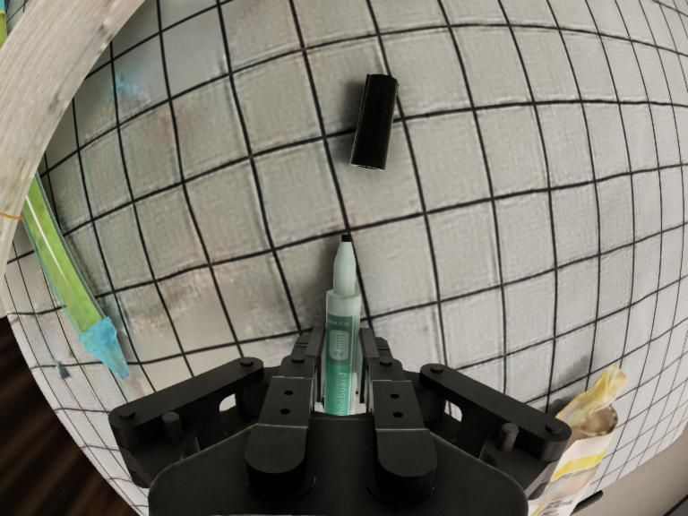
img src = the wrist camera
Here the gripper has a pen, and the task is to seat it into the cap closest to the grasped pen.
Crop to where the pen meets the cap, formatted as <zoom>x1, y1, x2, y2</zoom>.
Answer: <zoom>280, 150, 460, 330</zoom>
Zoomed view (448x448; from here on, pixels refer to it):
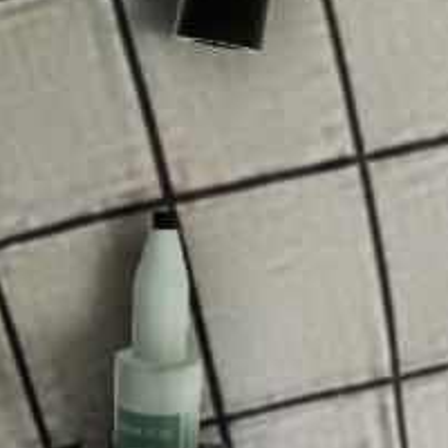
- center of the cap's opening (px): [217, 45]
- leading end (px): [164, 211]
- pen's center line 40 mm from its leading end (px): [156, 420]
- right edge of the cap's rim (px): [246, 50]
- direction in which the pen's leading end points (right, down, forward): [0.04, -0.99, -0.16]
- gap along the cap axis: 31 mm
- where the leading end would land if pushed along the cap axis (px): [194, 41]
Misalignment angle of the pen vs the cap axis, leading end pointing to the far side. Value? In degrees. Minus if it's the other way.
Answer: 4
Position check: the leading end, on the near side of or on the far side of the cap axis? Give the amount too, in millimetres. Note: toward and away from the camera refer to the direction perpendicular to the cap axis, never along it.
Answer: Unclear from this view: somewhere between 7 mm to the near side and 19 mm to the far side. A closer look or another angle would help.
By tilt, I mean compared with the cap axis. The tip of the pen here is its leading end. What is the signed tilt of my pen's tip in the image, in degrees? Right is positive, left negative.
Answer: -8°
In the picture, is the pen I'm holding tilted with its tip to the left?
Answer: Yes
